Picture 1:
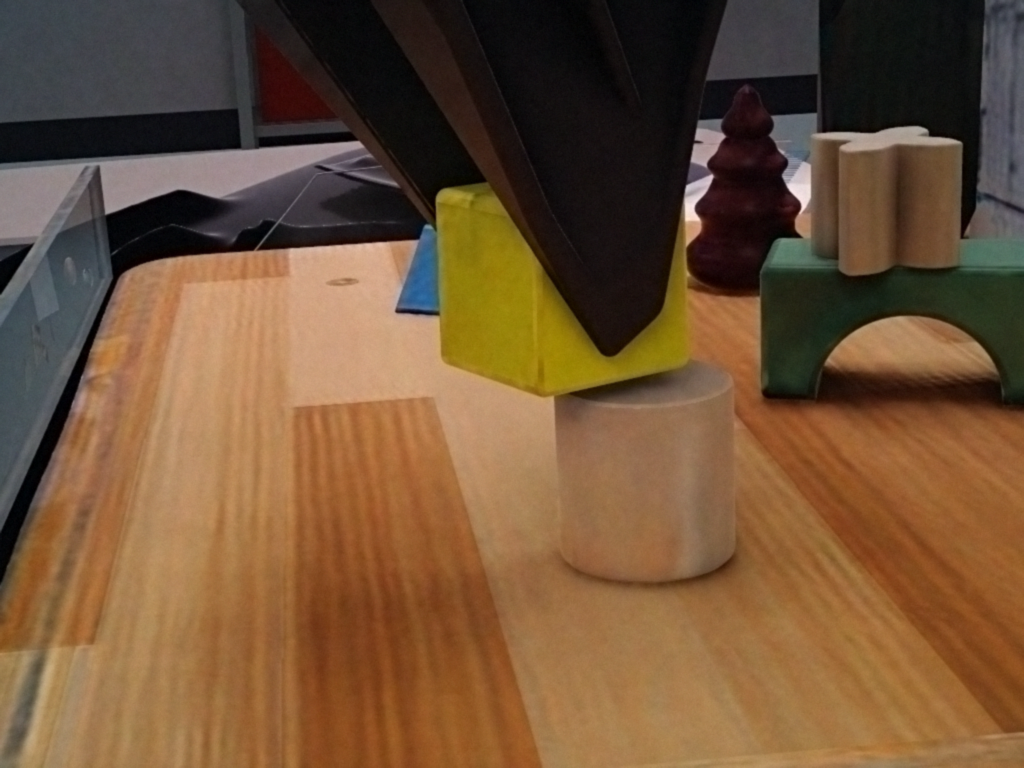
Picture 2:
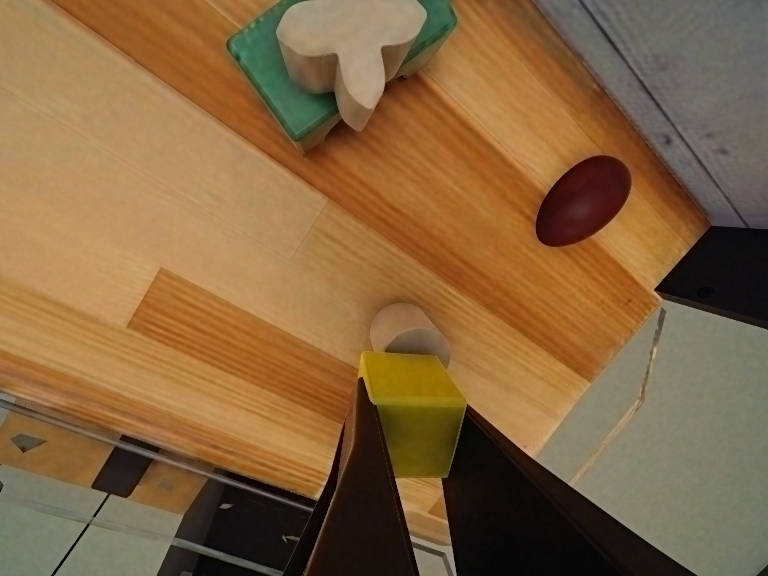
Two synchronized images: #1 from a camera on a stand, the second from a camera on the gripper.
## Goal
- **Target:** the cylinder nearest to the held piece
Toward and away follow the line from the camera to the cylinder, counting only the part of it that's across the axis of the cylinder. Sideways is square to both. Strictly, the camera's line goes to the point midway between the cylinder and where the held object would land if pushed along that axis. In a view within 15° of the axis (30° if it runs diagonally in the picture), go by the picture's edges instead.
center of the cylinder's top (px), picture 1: [643, 378]
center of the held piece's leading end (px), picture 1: [563, 366]
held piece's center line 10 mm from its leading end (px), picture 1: [561, 305]
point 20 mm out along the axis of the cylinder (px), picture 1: [640, 256]
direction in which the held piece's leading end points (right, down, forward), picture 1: [0.05, 0.97, 0.26]
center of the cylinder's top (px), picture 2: [416, 361]
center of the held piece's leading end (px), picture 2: [393, 386]
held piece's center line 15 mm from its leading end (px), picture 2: [402, 411]
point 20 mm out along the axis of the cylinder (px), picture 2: [433, 392]
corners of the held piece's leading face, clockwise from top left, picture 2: [361, 349], [436, 354], [422, 419], [351, 418]
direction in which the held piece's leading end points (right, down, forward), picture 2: [-0.16, -0.26, 0.95]
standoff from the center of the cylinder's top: 2.2 mm
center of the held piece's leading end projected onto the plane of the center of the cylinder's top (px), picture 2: [392, 383]
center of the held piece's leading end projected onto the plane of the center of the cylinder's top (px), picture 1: [564, 379]
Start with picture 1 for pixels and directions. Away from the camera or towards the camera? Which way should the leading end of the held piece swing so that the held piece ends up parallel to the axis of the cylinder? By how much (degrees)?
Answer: 1.3° away
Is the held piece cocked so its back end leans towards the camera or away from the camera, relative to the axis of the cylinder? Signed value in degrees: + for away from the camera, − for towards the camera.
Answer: +1.3
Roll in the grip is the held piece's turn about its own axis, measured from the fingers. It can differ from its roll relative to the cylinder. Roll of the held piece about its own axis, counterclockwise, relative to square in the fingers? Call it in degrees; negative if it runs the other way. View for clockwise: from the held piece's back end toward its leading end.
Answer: +5.1
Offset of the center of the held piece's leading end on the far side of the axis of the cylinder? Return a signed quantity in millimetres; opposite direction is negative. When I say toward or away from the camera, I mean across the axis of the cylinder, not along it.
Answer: +0.7
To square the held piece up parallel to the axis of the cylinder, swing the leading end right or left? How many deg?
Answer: 0.2° left
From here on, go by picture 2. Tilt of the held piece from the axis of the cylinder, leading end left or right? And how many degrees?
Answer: 0.7° right
